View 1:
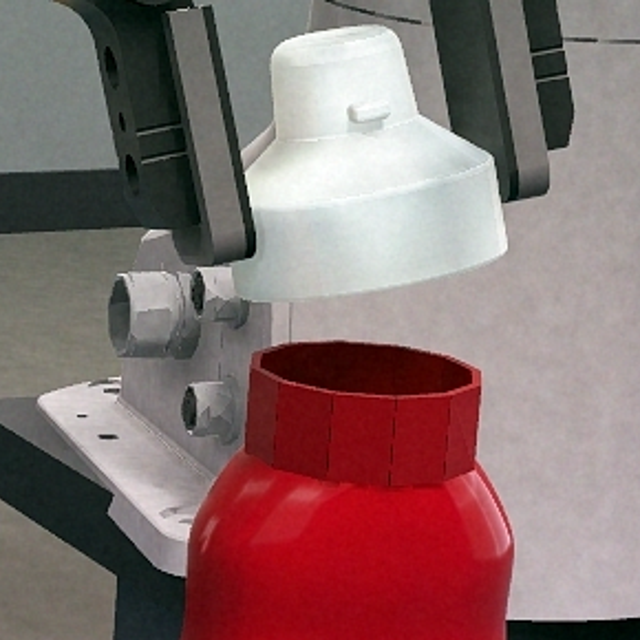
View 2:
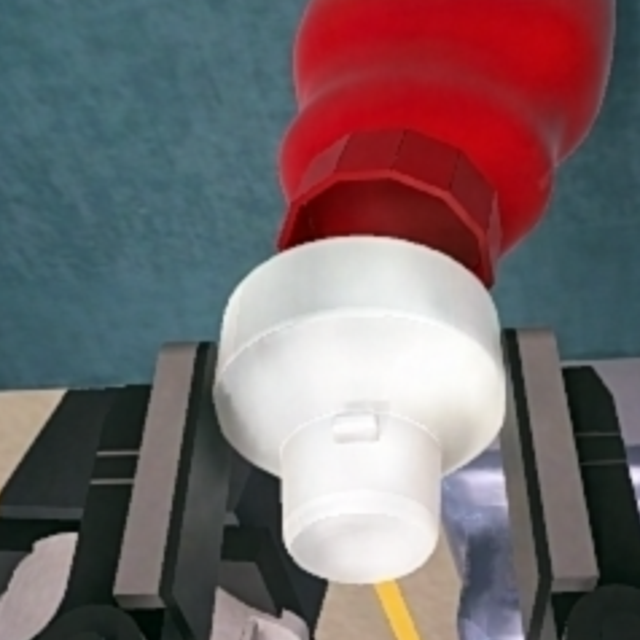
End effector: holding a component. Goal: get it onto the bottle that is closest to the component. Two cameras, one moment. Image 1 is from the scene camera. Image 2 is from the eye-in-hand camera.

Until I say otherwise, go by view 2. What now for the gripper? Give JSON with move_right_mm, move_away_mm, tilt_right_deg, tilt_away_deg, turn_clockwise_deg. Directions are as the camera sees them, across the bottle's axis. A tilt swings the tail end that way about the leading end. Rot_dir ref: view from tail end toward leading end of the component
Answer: {"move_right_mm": 0.0, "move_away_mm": -3.0, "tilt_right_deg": -14, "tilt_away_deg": -4, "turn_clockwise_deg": 0}
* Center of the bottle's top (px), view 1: [366, 368]
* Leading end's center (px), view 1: [371, 272]
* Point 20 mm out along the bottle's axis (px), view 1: [376, 238]
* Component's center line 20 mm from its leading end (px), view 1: [350, 141]
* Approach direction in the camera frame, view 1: [-0.08, 0.97, 0.23]
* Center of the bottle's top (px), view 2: [384, 263]
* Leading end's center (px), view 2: [361, 334]
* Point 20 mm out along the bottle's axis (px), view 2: [357, 346]
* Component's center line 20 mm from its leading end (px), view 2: [361, 445]
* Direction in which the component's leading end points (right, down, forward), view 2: [-0.02, -0.70, 0.72]
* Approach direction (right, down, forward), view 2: [0.19, -0.59, 0.78]
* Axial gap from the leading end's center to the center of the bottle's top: 14.2 mm
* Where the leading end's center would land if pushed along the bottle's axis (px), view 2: [380, 277]
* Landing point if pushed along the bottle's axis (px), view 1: [364, 363]
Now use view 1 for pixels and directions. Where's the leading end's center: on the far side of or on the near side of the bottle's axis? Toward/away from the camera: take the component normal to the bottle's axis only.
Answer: Far side
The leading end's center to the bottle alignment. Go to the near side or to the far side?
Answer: Near side
